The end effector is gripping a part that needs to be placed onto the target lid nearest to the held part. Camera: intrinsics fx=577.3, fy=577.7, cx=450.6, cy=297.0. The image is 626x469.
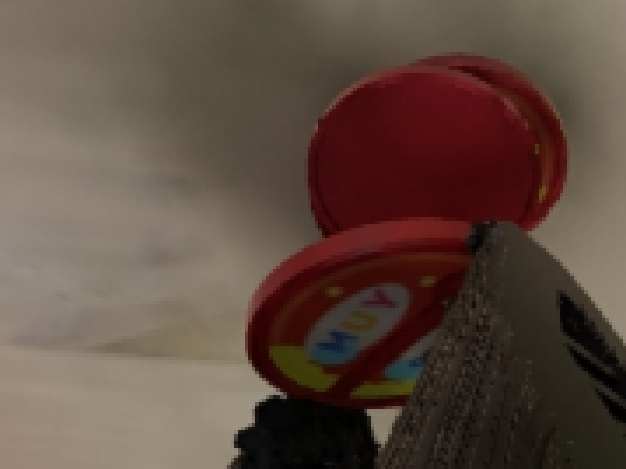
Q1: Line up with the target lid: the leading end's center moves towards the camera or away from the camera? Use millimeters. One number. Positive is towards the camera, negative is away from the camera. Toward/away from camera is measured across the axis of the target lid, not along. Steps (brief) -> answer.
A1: Leading end at (400, 321), target lid at (424, 188)
Gap along the axis ≈ 37.4 mm
Pushed straight on, it lands at (414, 196)
Its miss has a component of 9.2 px away from the camera
Scale that way ≈ 3.91 px/mm
Offset = 9.2 / 3.91 = 2.4 mm
Answer: 2.4
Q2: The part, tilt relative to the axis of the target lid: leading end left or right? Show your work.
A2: Leading end at (400, 321)
10 mm back along its center line: (410, 372)
If it were straight, that would be at (396, 367)
The difference has a component of 14.6 px right
At about 6.29 px/mm, that's 14.6 / 6.29 = 2.3 mm
Its tail end leans asin(2.3 / 10) = 13° that way, so its leading end points left
Answer: Left
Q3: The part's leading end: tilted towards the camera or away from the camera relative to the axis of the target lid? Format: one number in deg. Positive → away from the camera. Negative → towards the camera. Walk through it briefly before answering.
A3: If it were straight, the part would be seen about 47° from end-on
It's seen about 57° from end-on
Its tail end leans 57 - 47 = 10° away from the camera, so its leading end points towards the camera
Answer: -10
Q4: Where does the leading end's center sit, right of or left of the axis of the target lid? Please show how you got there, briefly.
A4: Leading end at (400, 321), target lid at (424, 188)
Gap along the axis ≈ 37.4 mm
Pushed straight on, it lands at (414, 196)
Its miss has a component of 9.3 px left
Scale that way ≈ 4.65 px/mm
Offset = 9.3 / 4.65 = 2.0 mm
Answer: Left
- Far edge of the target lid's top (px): (415, 274)
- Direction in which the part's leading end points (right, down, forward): [-0.20, -0.80, 0.57]
